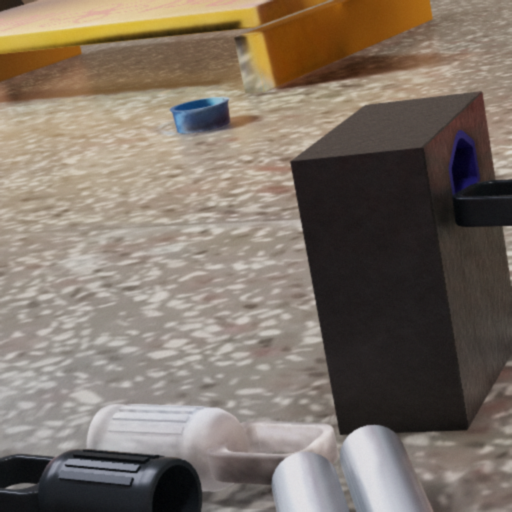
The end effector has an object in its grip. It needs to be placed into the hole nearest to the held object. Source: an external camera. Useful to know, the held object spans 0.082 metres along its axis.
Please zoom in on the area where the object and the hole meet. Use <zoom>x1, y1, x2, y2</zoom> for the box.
<zoom>292, 80, 512, 300</zoom>
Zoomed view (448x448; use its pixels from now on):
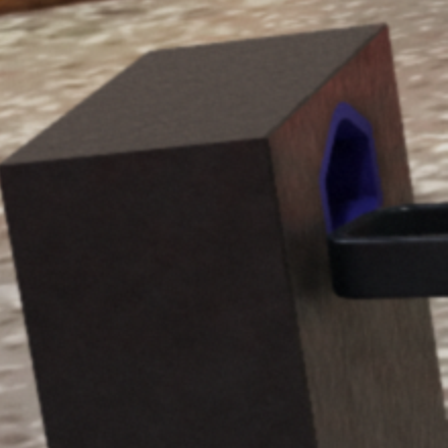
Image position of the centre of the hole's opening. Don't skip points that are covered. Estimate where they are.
[351, 189]
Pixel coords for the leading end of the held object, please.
[348, 251]
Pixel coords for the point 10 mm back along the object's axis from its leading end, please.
[403, 250]
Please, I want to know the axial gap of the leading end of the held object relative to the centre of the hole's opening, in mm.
2.5
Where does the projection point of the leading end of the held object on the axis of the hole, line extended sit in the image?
[365, 188]
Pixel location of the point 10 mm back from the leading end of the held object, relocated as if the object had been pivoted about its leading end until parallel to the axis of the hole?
[406, 246]
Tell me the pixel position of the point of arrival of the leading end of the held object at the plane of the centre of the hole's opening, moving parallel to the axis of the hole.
[333, 253]
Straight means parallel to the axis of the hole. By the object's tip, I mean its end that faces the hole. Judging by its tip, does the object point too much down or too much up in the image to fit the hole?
up
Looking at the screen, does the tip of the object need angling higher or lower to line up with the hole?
Lower
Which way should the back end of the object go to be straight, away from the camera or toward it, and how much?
Away from the camera, 9.6 degrees.
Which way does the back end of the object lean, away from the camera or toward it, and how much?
Toward the camera, 9.6 degrees.
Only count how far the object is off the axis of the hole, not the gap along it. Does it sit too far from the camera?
No.
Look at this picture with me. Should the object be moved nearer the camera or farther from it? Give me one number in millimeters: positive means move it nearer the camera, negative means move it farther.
-15.4 mm
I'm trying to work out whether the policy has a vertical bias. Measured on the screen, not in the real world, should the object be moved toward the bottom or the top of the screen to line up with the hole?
Top
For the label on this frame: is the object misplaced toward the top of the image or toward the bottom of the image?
Bottom
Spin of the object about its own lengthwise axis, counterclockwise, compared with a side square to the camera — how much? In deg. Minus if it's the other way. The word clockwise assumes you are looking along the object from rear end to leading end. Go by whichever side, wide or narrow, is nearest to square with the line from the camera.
+12.9
